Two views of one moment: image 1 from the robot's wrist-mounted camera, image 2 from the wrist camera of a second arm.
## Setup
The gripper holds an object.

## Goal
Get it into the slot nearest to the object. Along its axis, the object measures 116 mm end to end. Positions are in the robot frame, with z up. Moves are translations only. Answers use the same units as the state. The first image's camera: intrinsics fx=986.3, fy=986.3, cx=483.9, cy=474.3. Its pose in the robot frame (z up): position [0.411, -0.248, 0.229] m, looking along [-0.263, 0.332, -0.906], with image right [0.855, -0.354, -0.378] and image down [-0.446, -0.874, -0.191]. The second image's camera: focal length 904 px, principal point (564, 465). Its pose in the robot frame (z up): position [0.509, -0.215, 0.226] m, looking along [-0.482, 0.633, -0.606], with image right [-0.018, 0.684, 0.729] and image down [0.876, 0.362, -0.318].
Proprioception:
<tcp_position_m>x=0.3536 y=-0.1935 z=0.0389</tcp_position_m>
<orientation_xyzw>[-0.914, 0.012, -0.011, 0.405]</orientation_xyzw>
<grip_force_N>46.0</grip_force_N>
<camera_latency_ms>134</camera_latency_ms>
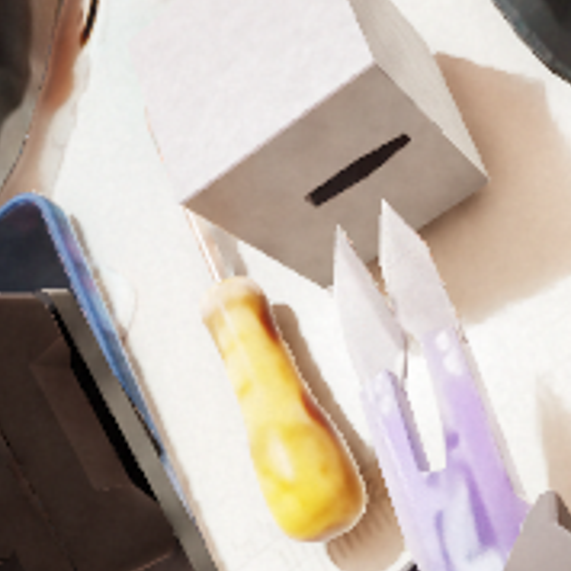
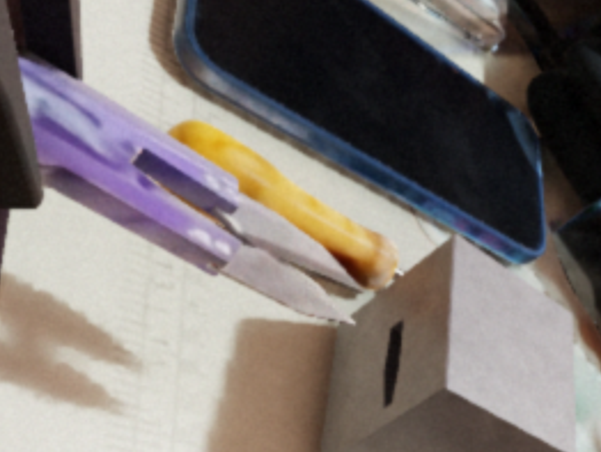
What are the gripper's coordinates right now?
x=0.3536 y=-0.1935 z=0.0389
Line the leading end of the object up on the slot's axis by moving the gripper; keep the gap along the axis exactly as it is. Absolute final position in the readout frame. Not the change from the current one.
x=0.3522 y=-0.1935 z=0.0231
